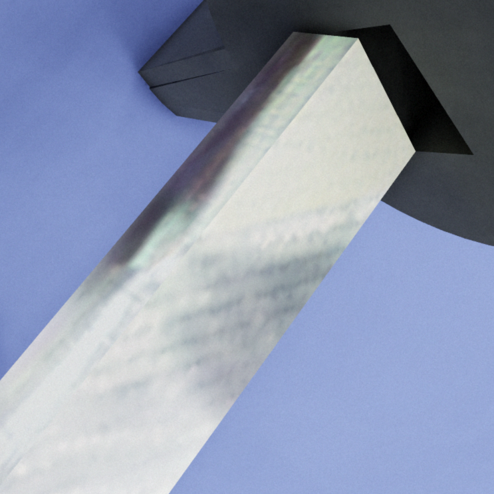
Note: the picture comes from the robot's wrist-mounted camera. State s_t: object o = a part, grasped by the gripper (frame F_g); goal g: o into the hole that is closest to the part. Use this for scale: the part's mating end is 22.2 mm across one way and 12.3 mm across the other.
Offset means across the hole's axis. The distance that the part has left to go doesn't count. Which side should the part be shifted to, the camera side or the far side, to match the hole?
The camera side, 5.6 mm.
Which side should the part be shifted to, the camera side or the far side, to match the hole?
The camera side, 5.6 mm.
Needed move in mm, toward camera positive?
5.6 mm
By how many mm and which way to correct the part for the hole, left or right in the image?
4.6 mm right
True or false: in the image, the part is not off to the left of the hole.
False
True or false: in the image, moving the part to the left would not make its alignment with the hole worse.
False
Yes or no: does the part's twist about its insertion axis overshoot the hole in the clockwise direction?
Yes
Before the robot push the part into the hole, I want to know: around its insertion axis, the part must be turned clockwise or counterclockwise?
Counterclockwise
